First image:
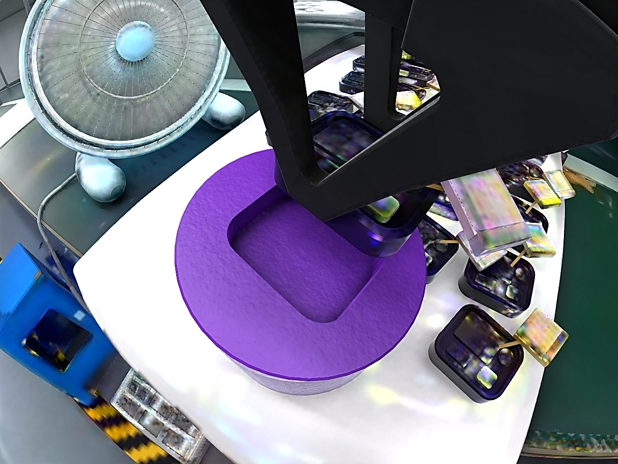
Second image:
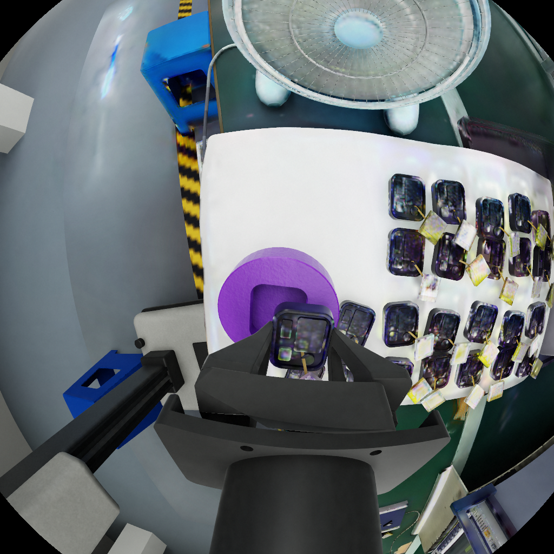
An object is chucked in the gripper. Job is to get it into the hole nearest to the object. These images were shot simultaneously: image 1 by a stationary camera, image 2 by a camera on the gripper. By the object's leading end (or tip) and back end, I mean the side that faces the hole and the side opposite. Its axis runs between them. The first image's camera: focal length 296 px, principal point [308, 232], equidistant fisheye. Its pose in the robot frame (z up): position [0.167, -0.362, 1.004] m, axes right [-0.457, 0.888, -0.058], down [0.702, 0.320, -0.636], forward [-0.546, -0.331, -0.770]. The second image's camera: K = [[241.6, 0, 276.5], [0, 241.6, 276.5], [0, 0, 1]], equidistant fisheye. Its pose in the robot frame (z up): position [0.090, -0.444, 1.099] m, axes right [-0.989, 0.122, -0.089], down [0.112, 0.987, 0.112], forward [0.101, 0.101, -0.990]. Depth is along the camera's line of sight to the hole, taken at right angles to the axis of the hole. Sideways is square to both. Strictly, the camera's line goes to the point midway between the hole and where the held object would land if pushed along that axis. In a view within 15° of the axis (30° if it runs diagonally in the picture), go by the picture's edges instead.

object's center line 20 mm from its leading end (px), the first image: [372, 143]
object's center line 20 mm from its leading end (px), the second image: [300, 350]
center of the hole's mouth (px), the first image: [308, 242]
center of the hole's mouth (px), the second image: [277, 316]
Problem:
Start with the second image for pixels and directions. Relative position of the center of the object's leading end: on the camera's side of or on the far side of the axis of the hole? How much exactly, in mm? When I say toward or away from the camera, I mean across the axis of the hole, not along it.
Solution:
far side, 1.5 mm
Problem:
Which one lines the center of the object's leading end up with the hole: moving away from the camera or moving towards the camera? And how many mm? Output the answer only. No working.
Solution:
towards, 1.5 mm
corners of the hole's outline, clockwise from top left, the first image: [215, 231], [296, 170], [394, 251], [325, 335]
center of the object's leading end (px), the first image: [355, 187]
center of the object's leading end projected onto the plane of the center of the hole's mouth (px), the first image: [341, 214]
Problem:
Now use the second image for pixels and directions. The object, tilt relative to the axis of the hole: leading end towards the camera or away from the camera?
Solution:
away
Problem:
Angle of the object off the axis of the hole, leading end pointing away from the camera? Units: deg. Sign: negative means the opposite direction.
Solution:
4
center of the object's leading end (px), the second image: [300, 333]
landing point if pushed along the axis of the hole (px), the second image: [300, 319]
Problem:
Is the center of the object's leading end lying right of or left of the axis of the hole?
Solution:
right
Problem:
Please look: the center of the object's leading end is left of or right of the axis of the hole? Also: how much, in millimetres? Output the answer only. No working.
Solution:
right, 18.4 mm
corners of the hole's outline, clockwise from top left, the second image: [250, 282], [309, 289], [300, 345], [249, 338]
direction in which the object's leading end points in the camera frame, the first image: [-0.14, 0.53, 0.84]
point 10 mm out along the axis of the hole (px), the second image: [275, 323]
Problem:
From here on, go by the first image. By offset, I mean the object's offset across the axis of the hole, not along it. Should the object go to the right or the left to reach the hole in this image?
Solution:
The left
